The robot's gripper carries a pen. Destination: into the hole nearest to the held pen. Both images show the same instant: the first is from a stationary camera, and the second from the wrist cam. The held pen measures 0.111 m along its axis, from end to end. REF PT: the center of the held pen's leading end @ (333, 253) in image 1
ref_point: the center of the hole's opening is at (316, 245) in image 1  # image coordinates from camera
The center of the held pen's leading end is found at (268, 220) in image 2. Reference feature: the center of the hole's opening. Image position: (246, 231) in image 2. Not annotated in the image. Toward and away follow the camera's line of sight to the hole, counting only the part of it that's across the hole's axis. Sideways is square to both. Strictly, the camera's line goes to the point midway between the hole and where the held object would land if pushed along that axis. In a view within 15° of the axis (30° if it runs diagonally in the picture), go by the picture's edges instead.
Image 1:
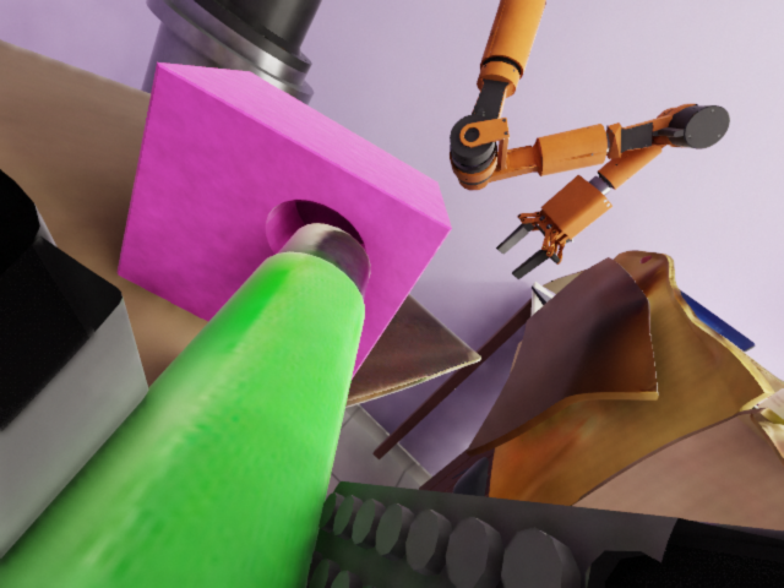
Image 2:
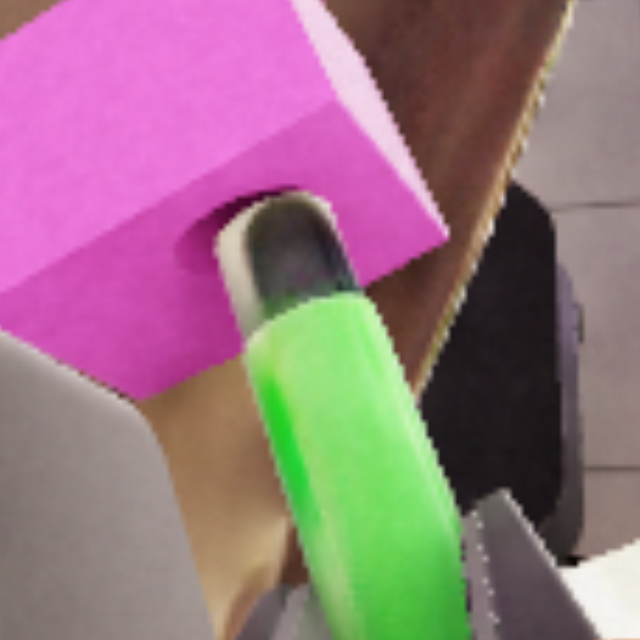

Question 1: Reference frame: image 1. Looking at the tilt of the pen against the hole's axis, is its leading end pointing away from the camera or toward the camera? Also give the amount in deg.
1° away
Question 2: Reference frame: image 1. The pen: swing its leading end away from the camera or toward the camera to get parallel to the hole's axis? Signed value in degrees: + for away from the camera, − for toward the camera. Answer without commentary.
-1
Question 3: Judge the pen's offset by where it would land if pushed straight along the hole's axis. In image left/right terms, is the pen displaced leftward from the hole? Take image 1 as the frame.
No
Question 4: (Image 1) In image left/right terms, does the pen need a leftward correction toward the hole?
Yes
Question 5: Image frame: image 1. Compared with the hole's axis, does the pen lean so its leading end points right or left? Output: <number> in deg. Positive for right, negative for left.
+1
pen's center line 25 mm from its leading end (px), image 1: (306, 307)
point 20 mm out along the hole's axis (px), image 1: (293, 286)
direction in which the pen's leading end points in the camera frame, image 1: [0.05, -0.47, 0.88]
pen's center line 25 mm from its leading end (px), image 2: (317, 357)
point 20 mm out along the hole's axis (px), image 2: (285, 338)
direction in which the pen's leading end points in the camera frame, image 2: [-0.29, -0.75, 0.59]
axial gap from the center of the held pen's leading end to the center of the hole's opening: 0.7 mm
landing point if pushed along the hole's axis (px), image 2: (267, 217)
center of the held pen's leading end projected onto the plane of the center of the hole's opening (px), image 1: (334, 252)
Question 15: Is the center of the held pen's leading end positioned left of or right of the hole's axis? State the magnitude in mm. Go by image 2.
3.9 mm right
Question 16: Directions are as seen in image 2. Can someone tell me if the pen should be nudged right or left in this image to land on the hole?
It should be nudged left.
